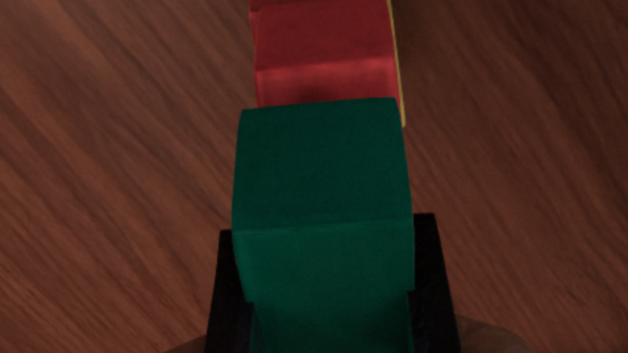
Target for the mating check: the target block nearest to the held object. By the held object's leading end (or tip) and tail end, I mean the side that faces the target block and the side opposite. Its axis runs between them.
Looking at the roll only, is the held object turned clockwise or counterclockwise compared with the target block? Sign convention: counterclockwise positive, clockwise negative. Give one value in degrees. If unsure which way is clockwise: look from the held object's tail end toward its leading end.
-1
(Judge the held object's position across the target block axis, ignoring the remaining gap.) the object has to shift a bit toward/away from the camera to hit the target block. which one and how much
away, 2.0 mm
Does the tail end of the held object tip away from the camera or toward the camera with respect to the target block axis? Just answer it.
Away
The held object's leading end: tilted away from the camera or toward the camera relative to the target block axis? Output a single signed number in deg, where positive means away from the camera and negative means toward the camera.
-8
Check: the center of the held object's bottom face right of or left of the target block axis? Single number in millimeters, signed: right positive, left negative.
-1.8
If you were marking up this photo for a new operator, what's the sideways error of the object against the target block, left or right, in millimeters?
Left, 1.8 mm
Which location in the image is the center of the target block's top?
(338, 183)
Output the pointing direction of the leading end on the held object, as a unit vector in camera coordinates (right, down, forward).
[-0.03, -0.62, 0.79]
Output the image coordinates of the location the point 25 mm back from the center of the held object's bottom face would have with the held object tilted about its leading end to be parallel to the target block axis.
(332, 304)
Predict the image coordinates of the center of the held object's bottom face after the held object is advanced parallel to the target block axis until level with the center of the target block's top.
(329, 175)
